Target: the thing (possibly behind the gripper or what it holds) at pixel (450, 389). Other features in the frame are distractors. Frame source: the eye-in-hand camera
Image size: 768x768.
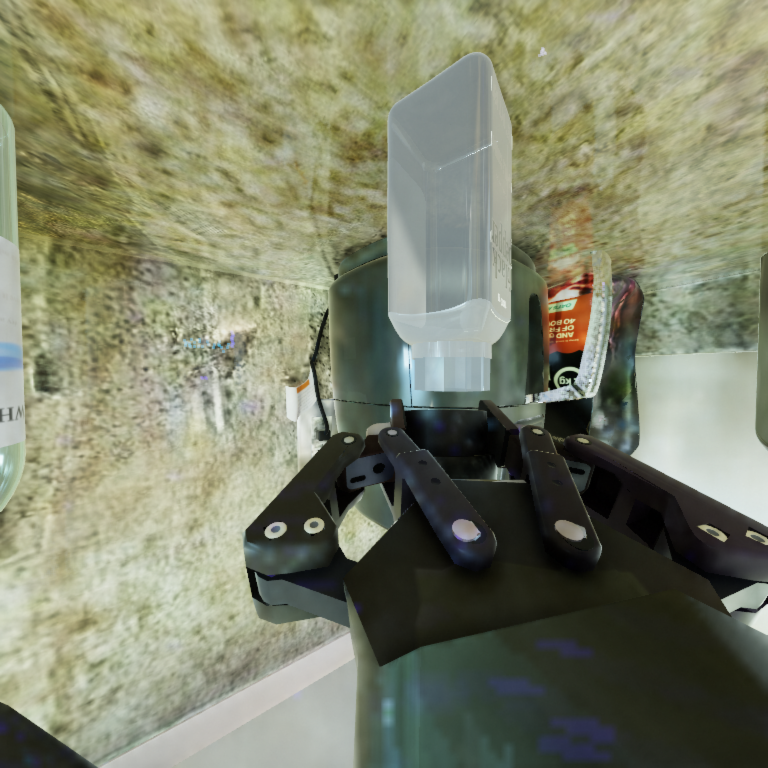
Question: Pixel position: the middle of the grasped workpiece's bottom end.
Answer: (442, 411)

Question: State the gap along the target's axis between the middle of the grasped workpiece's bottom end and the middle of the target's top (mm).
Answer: 12

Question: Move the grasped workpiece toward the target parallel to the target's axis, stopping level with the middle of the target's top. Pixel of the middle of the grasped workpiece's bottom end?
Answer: (442, 389)

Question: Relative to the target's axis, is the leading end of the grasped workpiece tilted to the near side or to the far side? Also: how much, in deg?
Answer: 10° to the far side

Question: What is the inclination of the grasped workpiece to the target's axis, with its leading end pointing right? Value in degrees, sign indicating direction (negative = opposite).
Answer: -2
